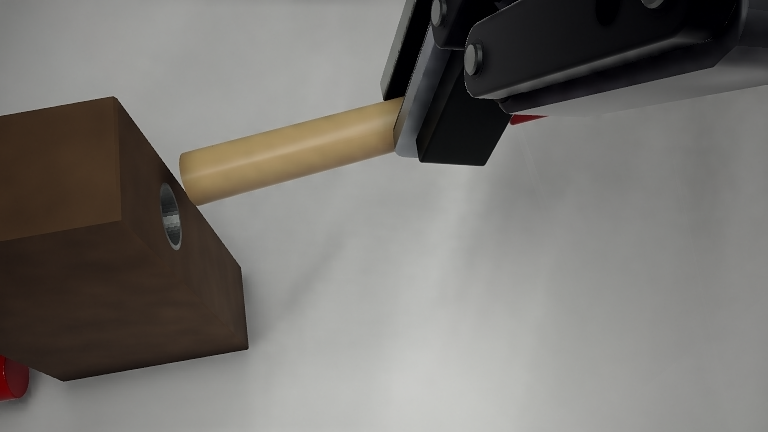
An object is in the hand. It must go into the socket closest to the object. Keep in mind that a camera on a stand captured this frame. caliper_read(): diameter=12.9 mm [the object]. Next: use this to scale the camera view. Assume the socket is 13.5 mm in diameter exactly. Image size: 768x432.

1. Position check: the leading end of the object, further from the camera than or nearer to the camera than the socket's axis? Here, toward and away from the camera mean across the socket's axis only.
Further

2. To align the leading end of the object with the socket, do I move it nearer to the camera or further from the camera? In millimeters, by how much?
5.4 mm nearer

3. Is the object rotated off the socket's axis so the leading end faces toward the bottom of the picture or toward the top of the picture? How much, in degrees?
5 degrees down

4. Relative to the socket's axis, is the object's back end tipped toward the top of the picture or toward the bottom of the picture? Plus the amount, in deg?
5 degrees up

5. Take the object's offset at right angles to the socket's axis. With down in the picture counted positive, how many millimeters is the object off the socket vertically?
-7.6 mm

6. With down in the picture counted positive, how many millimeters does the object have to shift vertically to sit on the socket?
7.6 mm

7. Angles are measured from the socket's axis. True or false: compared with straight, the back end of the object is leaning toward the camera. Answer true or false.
true
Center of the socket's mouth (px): (171, 216)
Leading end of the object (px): (191, 179)
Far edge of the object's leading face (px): (200, 178)
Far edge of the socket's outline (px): (178, 214)
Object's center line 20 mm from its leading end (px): (272, 157)
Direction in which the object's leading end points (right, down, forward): [-0.96, 0.24, 0.11]
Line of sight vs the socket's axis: 75 degrees
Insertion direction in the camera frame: [-0.99, 0.17, 0.00]
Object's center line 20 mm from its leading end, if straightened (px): (275, 164)
